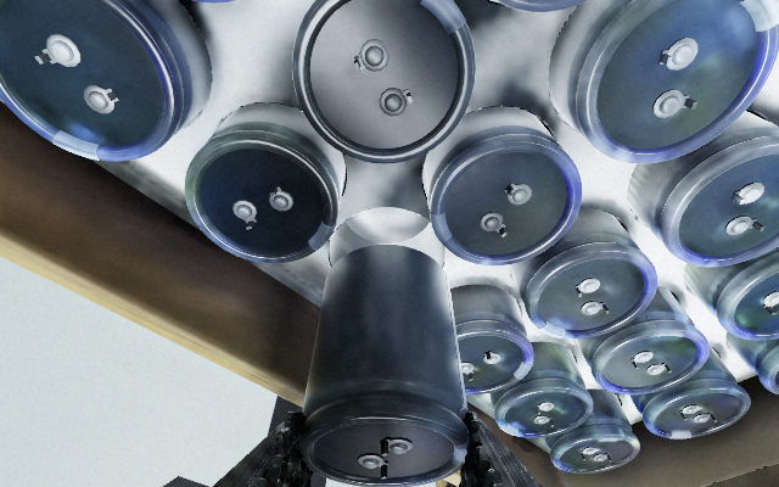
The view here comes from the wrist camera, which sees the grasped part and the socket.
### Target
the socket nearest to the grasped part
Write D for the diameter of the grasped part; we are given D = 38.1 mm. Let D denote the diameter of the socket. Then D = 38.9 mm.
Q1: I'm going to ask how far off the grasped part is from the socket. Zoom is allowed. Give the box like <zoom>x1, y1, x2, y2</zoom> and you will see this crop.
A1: <zoom>180, 107, 560, 487</zoom>
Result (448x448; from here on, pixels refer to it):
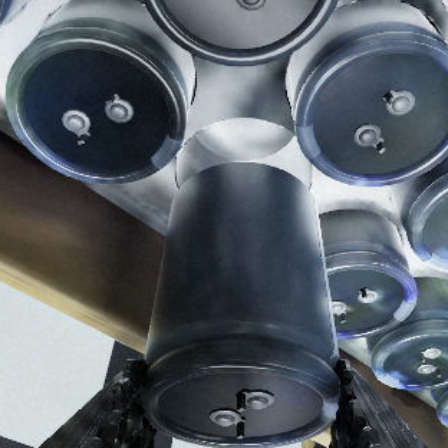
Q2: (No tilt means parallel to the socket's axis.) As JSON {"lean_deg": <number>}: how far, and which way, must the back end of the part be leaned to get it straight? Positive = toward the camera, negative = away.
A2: {"lean_deg": 4}
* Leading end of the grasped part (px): (244, 213)
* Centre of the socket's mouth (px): (244, 177)
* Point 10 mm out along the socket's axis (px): (243, 200)
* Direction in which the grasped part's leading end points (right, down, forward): [0.01, -0.65, 0.76]
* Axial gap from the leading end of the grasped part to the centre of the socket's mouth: 14.9 mm
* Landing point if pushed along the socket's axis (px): (244, 178)
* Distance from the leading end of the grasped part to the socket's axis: 0.4 mm
